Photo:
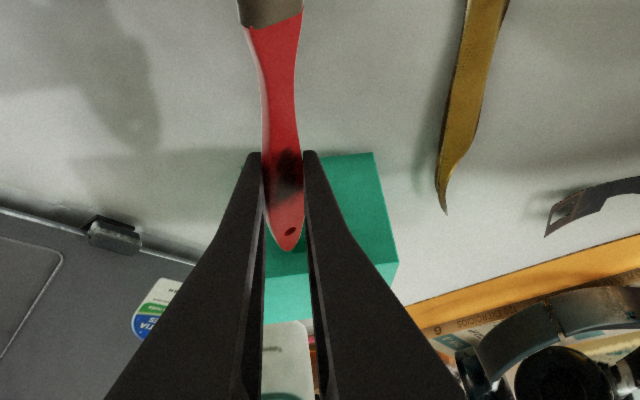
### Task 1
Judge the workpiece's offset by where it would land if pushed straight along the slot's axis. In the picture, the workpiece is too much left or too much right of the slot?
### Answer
Too much left
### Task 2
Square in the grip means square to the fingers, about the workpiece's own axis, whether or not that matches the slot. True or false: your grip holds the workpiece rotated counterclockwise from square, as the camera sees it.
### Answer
True
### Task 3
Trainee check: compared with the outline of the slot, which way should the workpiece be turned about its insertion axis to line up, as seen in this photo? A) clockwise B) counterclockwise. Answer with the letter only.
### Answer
A
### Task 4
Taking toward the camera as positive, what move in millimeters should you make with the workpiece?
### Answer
-0.8 mm
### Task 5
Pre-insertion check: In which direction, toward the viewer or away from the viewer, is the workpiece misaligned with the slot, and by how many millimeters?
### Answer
Toward the viewer, 0.8 mm
